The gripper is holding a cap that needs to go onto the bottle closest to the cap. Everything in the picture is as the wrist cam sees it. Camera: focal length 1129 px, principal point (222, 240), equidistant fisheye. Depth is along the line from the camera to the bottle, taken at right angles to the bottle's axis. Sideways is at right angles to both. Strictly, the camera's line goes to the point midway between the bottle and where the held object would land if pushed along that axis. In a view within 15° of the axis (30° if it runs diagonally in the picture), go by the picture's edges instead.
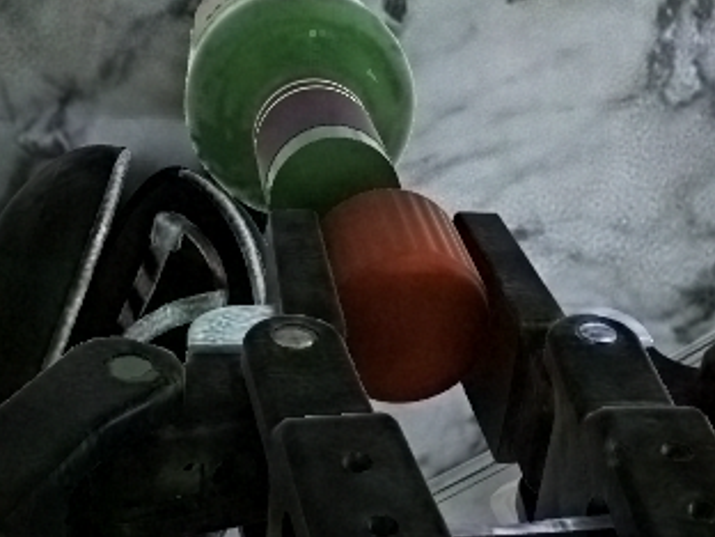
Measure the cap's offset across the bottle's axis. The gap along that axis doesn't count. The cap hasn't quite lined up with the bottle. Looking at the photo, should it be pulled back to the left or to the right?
It should be pulled back to the left.

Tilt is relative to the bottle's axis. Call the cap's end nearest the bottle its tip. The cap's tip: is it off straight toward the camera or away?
Toward, by 7°.

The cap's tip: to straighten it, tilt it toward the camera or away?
Away, by 7°.

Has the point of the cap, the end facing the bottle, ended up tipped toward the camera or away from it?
Toward the camera

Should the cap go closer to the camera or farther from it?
Closer

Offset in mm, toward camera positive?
-9 mm
